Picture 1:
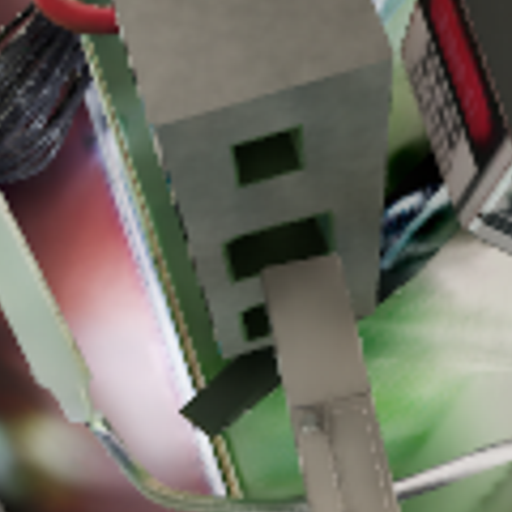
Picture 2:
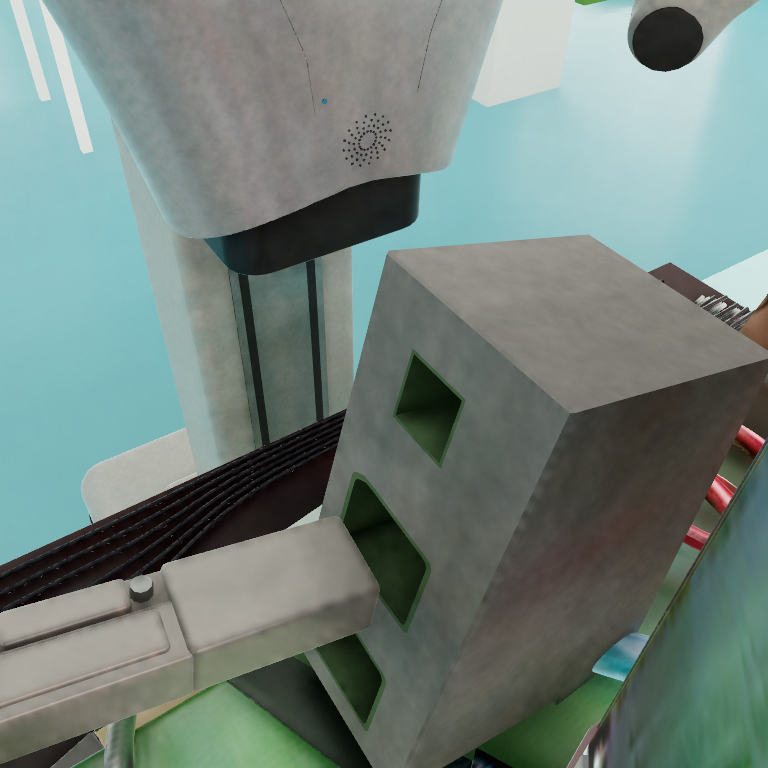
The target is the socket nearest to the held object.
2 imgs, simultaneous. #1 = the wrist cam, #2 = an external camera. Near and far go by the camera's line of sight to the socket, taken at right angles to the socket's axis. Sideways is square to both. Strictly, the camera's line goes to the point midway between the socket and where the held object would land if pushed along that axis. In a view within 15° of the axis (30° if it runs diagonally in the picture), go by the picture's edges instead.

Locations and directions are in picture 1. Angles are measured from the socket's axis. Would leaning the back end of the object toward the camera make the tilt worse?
No

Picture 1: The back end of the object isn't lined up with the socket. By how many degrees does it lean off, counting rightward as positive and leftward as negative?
-6°

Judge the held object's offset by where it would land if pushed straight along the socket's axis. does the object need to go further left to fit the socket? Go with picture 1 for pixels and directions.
yes

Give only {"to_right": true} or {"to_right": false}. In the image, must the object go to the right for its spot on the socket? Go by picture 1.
{"to_right": false}

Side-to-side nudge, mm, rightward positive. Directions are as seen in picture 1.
-2.5 mm
